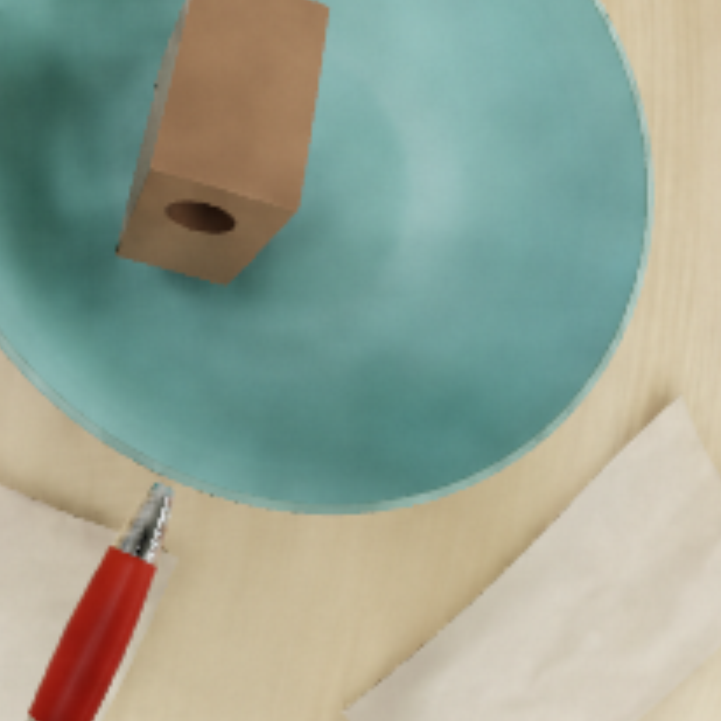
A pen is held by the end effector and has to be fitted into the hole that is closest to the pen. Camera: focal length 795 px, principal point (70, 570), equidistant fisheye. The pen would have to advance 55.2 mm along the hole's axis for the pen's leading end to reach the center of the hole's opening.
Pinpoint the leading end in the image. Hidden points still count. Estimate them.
(165, 485)
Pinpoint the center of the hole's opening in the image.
(200, 217)
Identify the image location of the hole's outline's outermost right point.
(236, 225)
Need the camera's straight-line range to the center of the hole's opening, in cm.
16.7 cm
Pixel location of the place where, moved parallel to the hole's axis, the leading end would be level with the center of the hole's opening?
(221, 228)
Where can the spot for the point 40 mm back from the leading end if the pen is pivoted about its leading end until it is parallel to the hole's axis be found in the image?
(118, 683)
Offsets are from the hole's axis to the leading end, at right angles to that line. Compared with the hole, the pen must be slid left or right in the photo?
Left
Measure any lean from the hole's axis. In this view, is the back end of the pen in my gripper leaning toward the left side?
Yes
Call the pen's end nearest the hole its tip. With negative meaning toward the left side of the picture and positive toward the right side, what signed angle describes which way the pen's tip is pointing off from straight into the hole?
+11°
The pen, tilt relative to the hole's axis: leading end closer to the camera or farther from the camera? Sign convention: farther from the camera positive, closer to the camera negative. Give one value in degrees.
-1
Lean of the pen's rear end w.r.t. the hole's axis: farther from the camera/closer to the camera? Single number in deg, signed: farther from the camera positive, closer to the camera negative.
1
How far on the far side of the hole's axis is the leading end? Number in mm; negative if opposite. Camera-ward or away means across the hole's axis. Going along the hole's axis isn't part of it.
3.0
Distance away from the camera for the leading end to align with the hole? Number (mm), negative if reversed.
-3.0
